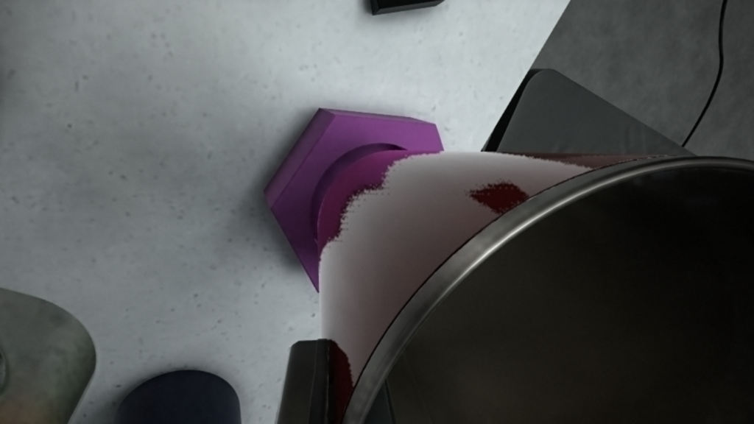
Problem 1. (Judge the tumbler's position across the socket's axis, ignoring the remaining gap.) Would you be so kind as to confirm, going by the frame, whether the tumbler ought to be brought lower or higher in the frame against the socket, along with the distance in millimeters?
Lower, 5.8 mm
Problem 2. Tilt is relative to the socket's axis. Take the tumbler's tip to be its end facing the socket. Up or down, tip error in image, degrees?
Down 7°
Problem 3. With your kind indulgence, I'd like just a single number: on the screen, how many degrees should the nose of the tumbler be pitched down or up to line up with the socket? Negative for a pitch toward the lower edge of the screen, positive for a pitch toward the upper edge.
+7°
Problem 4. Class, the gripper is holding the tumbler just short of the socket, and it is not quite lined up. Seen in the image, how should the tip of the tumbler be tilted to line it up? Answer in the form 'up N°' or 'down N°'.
up 7°
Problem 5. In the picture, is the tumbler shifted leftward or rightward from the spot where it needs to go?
It's shifted leftward.
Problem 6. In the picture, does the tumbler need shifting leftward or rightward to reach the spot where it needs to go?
It needs shifting rightward.
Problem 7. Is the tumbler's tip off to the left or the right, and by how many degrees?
The right, 8°
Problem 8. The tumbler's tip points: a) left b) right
b
